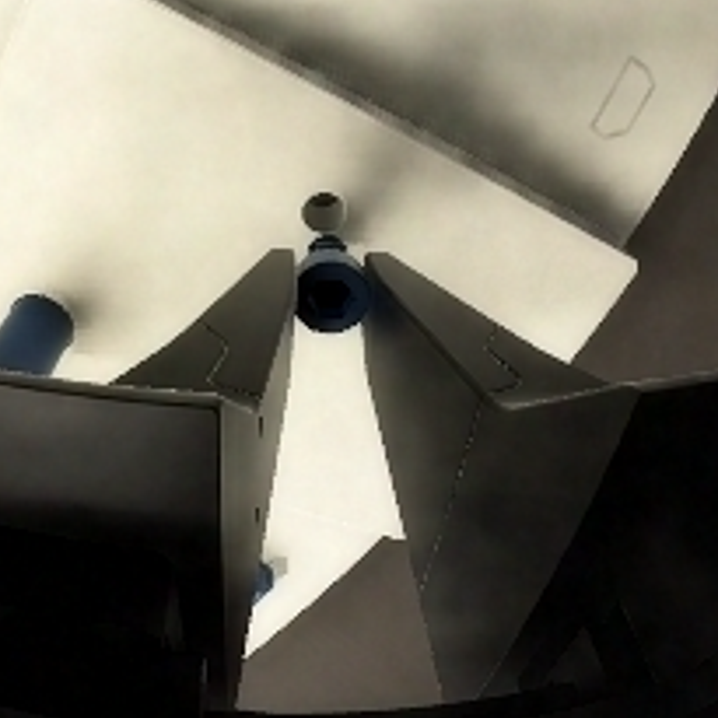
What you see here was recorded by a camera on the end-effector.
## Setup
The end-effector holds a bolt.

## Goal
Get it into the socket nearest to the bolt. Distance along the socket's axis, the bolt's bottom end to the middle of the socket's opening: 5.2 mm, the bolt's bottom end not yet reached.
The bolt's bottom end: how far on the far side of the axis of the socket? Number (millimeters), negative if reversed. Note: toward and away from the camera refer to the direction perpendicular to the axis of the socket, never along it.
7
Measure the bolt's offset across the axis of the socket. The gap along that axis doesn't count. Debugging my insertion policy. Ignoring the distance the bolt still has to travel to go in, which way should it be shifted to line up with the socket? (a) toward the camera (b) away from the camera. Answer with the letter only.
a
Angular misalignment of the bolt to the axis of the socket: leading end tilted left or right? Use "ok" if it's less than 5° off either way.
ok
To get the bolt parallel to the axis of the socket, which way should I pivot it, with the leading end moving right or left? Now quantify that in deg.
0°
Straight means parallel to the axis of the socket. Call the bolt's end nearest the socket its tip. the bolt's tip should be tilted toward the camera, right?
yes
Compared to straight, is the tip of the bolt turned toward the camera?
No
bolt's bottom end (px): [327, 253]
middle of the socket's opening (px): [324, 213]
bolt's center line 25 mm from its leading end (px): [330, 292]
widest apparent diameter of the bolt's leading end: 41 px
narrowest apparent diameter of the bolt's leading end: 38 px
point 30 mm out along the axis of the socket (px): [330, 284]
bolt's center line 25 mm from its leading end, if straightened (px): [332, 319]
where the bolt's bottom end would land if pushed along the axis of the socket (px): [326, 242]
